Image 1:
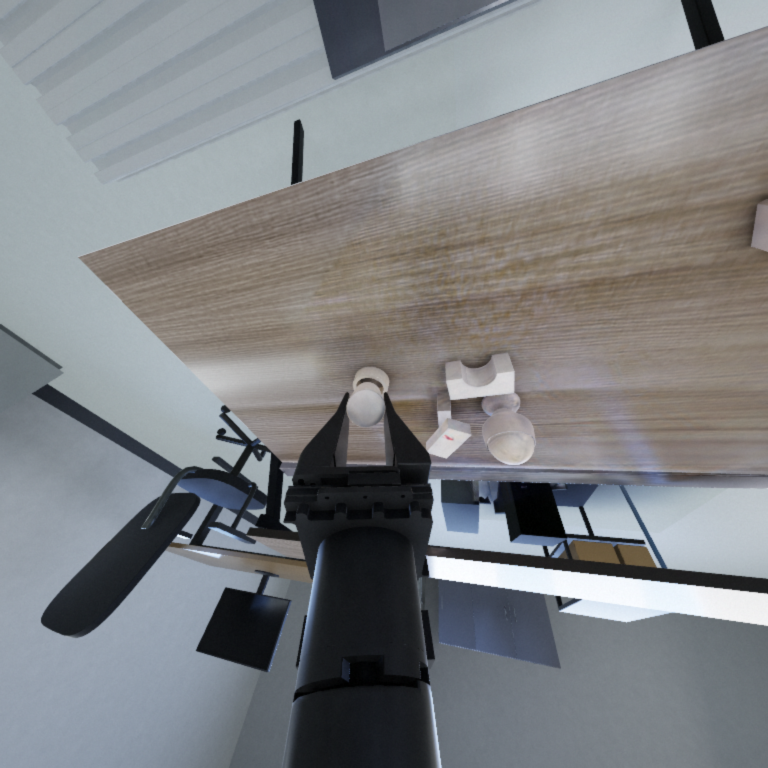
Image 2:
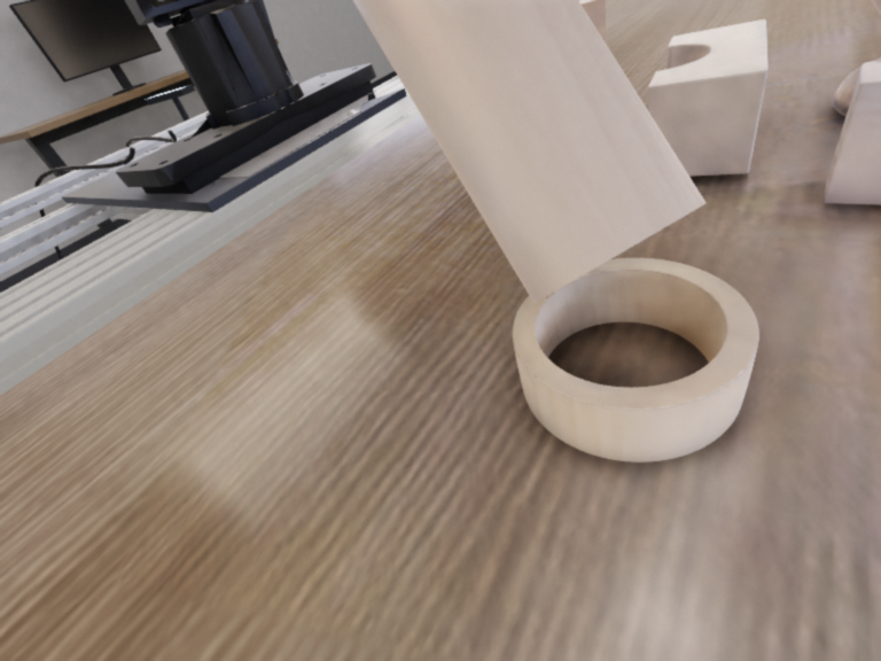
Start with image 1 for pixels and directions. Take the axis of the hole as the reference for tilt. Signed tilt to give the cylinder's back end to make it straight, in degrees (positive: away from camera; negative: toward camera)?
+43°

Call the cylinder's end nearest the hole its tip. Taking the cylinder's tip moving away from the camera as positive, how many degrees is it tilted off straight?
43°

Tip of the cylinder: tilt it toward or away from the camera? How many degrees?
Toward, 43°

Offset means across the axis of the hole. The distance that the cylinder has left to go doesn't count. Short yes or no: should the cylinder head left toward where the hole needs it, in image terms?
No

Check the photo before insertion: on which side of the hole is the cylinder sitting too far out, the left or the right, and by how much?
The left, 0.7 mm

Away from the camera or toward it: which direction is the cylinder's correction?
Away from the camera.
